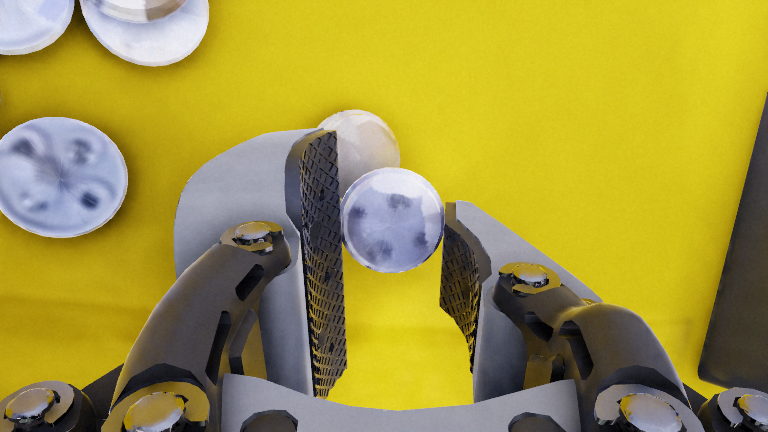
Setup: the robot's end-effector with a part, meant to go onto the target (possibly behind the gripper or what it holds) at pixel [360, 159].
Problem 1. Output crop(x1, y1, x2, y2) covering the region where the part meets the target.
crop(150, 0, 500, 350)
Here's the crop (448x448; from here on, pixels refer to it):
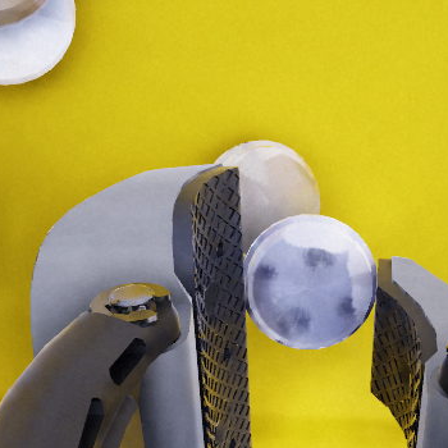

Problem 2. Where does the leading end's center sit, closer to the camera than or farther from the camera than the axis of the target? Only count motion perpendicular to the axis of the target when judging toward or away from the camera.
farther

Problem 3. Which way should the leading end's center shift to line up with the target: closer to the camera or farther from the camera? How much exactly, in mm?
closer, 6.1 mm

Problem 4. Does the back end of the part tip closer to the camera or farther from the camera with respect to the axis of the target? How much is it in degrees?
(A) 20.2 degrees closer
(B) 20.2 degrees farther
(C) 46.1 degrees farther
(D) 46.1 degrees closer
A

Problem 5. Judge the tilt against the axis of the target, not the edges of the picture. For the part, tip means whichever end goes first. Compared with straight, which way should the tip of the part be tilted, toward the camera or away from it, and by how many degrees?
Toward the camera, 20.2°

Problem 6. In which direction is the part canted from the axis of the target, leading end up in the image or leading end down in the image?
up
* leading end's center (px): (308, 280)
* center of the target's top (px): (270, 203)
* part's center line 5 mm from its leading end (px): (309, 287)
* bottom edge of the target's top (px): (258, 259)
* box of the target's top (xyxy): [215, 146, 320, 259]
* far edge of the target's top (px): (320, 215)
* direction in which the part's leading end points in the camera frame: [-0.02, -0.23, 0.97]
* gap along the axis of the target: 13.1 mm
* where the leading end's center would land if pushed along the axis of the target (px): (283, 272)
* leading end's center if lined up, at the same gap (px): (294, 206)
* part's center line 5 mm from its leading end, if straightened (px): (319, 284)
